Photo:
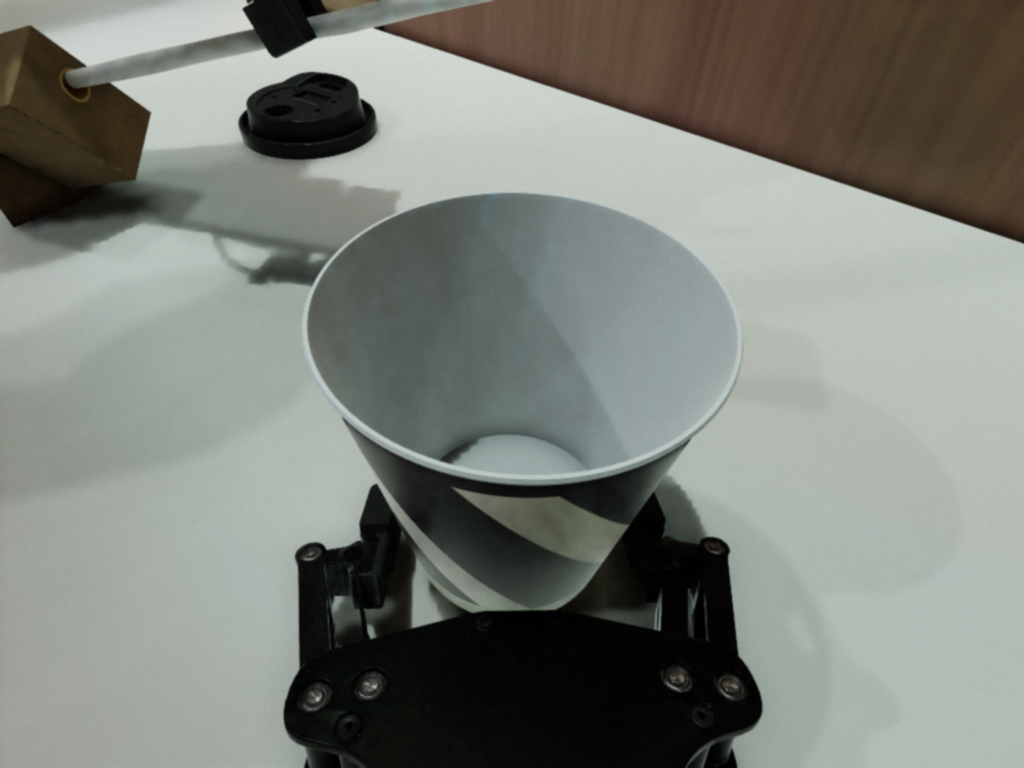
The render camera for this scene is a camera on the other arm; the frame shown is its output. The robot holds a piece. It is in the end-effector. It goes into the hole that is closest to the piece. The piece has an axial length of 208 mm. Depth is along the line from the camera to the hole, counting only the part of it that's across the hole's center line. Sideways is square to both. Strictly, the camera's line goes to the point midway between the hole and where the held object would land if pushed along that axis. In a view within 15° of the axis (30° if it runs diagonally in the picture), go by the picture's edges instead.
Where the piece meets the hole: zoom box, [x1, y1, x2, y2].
[30, 20, 130, 120]
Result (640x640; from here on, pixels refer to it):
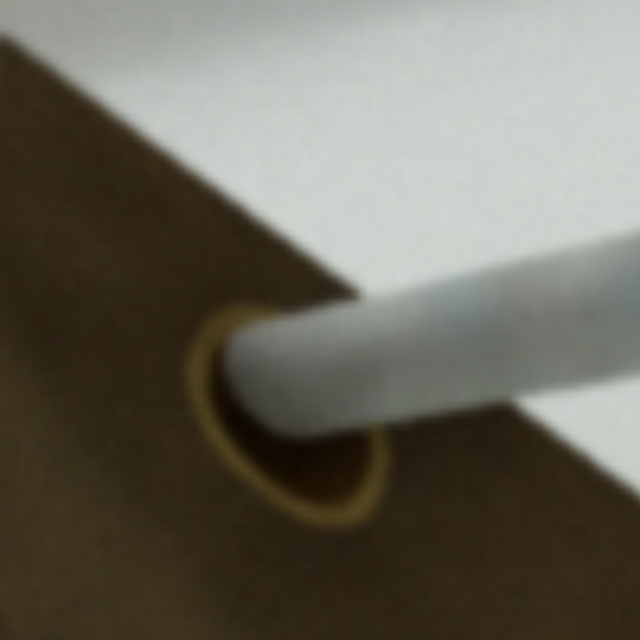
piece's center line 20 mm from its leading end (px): (479, 336)
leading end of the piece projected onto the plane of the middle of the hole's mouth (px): (276, 381)
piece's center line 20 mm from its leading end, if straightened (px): (477, 335)
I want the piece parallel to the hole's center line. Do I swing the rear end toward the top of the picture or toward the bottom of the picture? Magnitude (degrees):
0.3 degrees up
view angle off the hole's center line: 39.0 degrees
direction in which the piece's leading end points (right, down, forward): [-0.95, -0.02, 0.31]
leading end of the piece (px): (280, 380)
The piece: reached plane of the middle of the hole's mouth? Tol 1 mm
yes
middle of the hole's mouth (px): (292, 417)
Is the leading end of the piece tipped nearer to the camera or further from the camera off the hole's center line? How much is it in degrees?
0.4 degrees nearer
